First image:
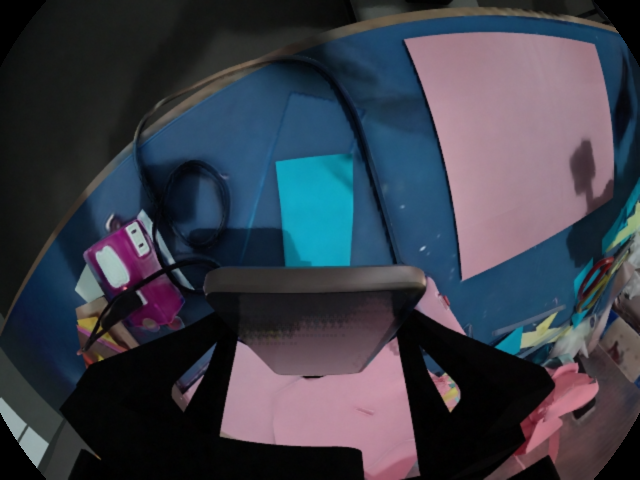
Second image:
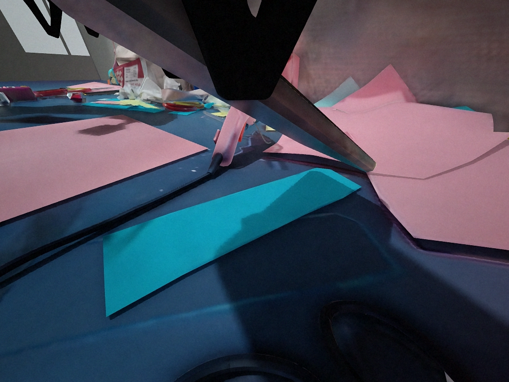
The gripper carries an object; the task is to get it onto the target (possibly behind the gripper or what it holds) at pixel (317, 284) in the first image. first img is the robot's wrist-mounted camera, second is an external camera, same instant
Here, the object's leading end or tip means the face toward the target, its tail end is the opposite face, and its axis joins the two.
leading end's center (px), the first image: [317, 341]
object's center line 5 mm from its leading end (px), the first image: [317, 349]
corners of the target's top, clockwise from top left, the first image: [275, 156], [354, 155], [344, 363], [293, 364]
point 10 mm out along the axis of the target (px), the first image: [317, 291]
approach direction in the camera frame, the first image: [-0.01, -0.38, 0.92]
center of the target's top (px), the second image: [260, 206]
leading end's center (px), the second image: [265, 119]
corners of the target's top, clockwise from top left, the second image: [106, 234], [320, 164], [365, 186], [96, 321]
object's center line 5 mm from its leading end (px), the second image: [269, 110]
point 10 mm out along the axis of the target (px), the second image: [261, 196]
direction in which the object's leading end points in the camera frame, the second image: [-0.41, 0.86, 0.31]
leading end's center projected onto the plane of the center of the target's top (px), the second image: [260, 206]
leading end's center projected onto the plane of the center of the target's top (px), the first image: [317, 284]

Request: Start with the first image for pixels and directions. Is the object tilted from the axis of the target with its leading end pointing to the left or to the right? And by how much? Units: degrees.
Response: 1 degree left

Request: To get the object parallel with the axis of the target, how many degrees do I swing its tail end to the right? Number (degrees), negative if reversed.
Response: -1

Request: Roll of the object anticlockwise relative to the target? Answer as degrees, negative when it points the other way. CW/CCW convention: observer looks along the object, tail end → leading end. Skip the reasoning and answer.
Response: 0

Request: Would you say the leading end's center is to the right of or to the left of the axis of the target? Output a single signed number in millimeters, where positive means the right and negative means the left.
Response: -0.1

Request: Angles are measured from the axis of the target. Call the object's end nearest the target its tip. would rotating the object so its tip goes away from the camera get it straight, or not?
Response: yes

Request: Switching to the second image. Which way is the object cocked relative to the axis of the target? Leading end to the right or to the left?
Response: left

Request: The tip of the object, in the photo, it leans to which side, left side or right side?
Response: left
